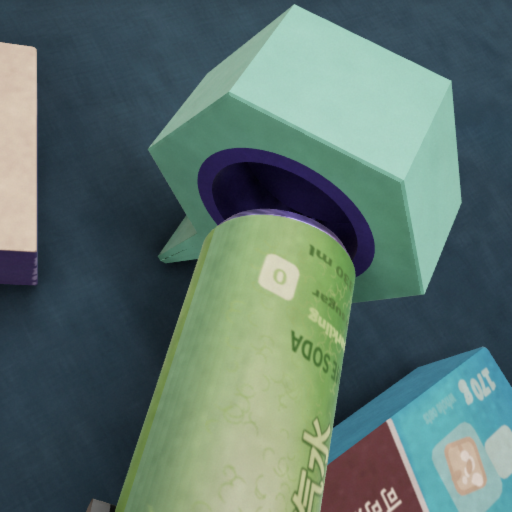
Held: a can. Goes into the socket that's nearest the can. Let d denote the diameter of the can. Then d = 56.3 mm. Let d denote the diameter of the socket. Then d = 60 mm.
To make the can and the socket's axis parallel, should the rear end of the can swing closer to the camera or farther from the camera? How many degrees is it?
Farther, 6.0 degrees

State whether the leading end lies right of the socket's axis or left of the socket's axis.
Right
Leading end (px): [281, 250]
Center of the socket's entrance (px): [282, 221]
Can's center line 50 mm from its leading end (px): [251, 375]
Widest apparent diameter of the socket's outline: 161 px
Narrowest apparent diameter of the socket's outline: 85 px
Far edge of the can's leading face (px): [264, 281]
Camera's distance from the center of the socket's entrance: 22.1 cm
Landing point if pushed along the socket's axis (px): [292, 230]
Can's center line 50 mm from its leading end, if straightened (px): [216, 365]
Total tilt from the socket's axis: 14.6 degrees
